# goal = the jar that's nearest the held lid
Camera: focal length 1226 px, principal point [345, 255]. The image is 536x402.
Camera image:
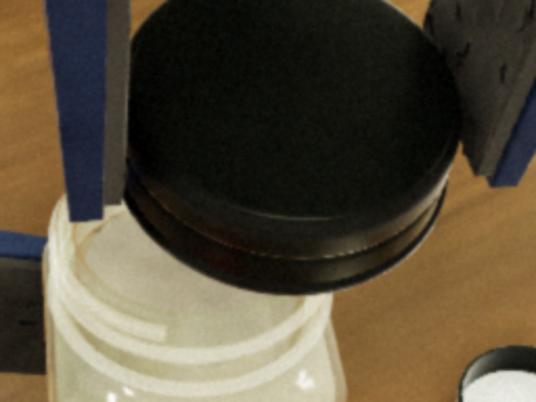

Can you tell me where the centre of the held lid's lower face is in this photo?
[281, 154]
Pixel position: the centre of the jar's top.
[195, 217]
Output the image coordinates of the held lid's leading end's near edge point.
[272, 297]
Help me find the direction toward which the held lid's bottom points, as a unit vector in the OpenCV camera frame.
[-0.16, 0.55, 0.82]
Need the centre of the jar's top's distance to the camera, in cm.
16.1 cm
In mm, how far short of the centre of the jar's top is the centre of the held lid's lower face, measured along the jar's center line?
12.8 mm
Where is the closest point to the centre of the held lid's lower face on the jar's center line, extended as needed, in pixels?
[198, 143]
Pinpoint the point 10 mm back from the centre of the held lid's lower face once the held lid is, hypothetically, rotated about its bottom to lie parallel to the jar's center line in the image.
[288, 91]
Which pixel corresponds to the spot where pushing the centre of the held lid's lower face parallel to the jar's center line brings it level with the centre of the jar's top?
[273, 228]
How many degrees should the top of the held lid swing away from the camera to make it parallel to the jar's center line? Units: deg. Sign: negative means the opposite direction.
+10
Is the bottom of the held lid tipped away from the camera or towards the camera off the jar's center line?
Away
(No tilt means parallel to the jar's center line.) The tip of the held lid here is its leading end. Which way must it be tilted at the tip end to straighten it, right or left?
right
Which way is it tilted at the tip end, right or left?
left
